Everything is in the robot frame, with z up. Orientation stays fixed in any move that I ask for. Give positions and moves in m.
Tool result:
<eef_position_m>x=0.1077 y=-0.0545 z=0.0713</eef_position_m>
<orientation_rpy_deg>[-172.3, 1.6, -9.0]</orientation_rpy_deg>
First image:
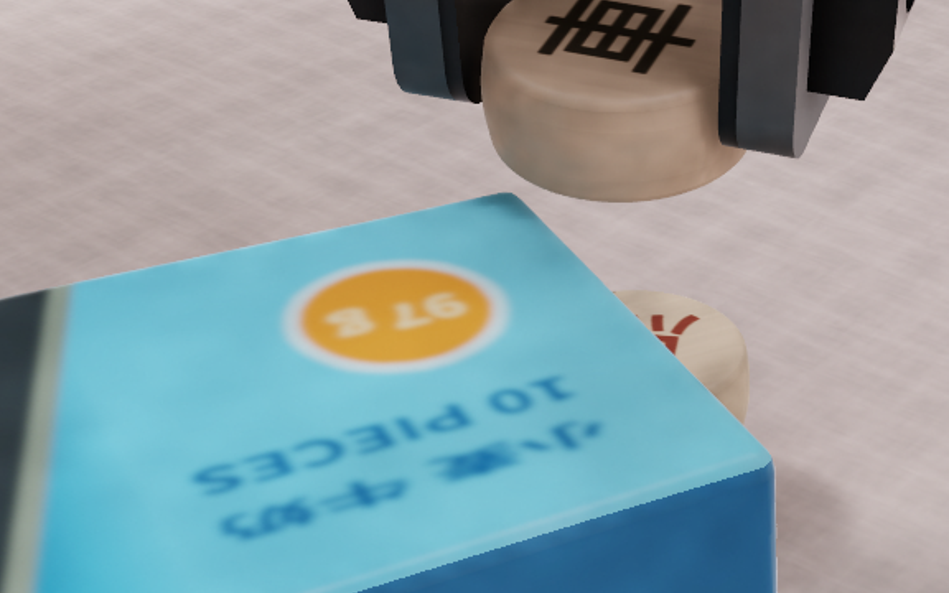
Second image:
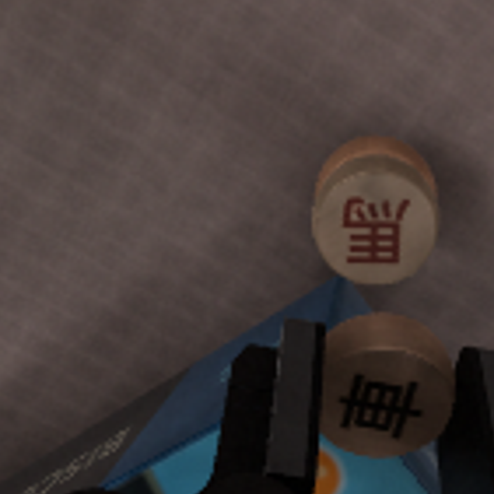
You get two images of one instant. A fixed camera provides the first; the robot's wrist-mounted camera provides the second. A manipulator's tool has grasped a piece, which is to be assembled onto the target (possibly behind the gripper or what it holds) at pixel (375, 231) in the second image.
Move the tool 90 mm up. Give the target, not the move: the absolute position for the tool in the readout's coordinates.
x=0.1077 y=-0.0545 z=0.1613
